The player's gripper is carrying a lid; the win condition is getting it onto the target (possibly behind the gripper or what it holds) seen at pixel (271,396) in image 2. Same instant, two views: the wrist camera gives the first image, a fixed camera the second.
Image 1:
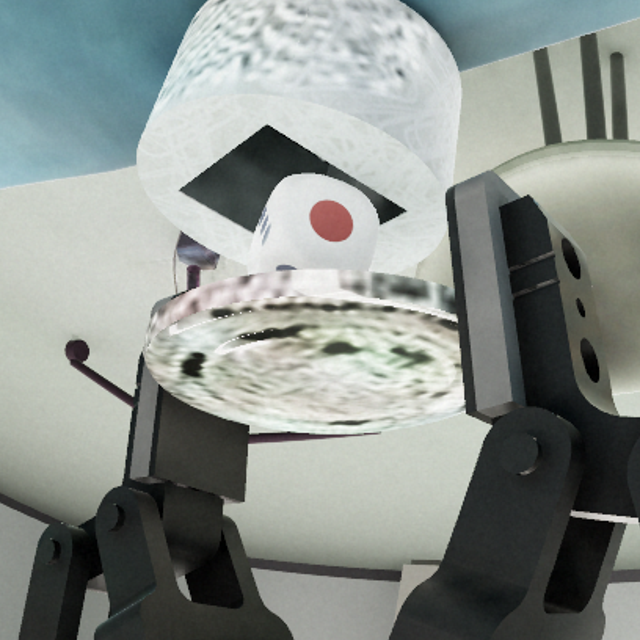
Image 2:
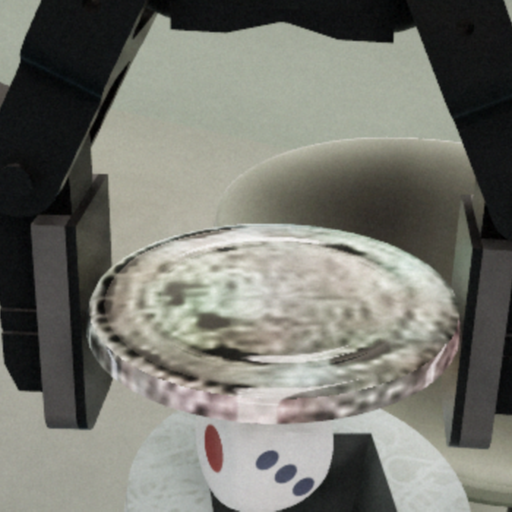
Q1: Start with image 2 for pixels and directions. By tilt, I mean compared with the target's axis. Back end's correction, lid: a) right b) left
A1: a

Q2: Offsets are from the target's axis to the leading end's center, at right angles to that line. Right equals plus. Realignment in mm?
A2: 1.5 mm

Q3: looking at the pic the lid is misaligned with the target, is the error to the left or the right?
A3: to the left

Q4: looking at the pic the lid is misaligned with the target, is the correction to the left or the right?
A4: to the right

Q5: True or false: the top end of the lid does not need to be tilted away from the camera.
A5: True

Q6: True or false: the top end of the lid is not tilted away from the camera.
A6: False

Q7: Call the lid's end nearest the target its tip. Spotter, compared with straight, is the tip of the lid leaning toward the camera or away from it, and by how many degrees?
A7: Toward the camera, 5°

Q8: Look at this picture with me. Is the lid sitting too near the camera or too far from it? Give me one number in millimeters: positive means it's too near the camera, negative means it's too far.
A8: -8.5 mm

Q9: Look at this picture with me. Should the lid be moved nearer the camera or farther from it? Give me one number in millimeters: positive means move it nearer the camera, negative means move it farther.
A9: +8.5 mm
